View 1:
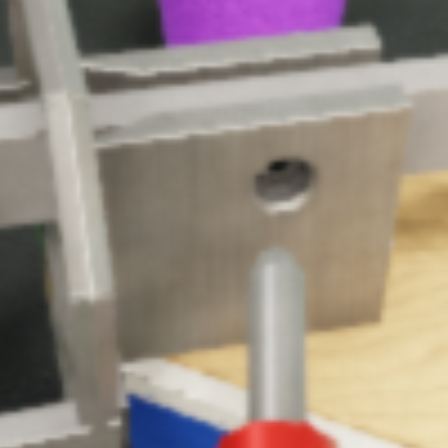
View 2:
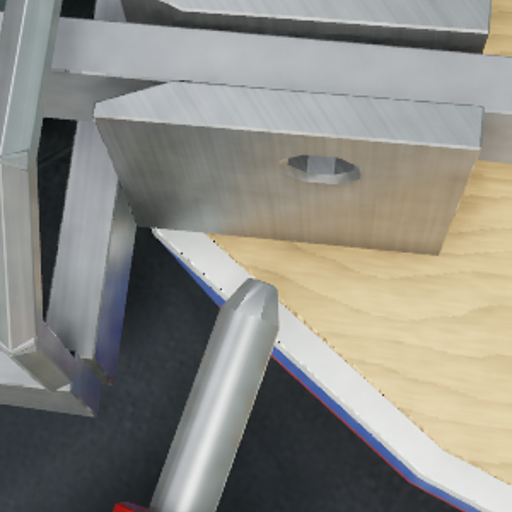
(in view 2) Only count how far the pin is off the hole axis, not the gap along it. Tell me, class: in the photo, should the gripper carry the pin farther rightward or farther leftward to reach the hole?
It should carry it farther rightward.

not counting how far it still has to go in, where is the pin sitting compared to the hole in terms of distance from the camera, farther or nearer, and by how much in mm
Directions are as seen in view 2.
nearer, 2.4 mm

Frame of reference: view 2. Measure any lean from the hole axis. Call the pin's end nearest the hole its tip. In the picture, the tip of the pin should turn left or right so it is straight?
left

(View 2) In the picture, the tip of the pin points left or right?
right

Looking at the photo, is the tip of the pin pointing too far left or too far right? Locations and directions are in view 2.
It's pointing too far right.

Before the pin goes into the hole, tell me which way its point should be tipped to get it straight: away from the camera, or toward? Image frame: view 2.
Away

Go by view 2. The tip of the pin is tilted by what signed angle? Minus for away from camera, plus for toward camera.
+6.6°
